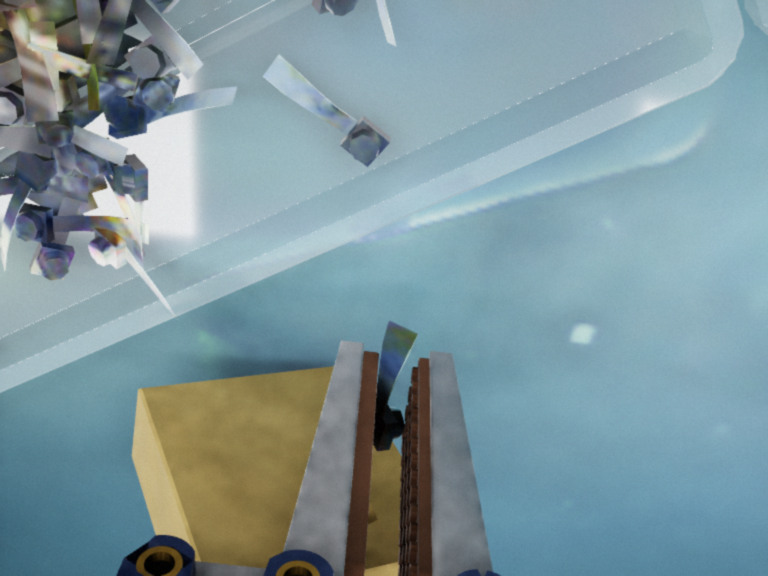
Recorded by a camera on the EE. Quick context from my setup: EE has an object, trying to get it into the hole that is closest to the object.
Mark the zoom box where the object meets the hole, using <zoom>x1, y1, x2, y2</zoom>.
<zoom>240, 290, 510, 560</zoom>
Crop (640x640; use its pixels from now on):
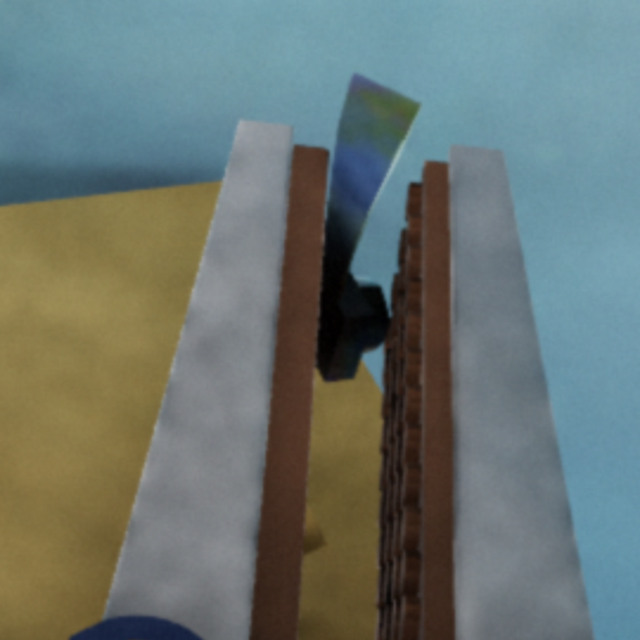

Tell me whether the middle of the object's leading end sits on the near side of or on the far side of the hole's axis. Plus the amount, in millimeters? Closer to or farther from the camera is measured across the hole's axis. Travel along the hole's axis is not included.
Far side, 4.9 mm

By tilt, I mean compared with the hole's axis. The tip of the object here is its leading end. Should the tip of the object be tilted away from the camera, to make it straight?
No

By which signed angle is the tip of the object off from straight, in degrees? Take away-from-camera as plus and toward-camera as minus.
+2°

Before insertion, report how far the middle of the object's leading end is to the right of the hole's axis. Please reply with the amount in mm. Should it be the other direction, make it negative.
3.6

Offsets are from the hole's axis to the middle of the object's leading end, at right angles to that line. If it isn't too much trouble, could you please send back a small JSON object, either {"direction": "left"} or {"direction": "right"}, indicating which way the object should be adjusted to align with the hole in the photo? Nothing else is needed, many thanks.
{"direction": "left"}
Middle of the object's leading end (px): [334, 349]
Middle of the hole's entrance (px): [244, 510]
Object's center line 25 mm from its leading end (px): [402, 125]
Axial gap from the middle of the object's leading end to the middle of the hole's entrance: 16.5 mm
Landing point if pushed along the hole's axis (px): [295, 483]
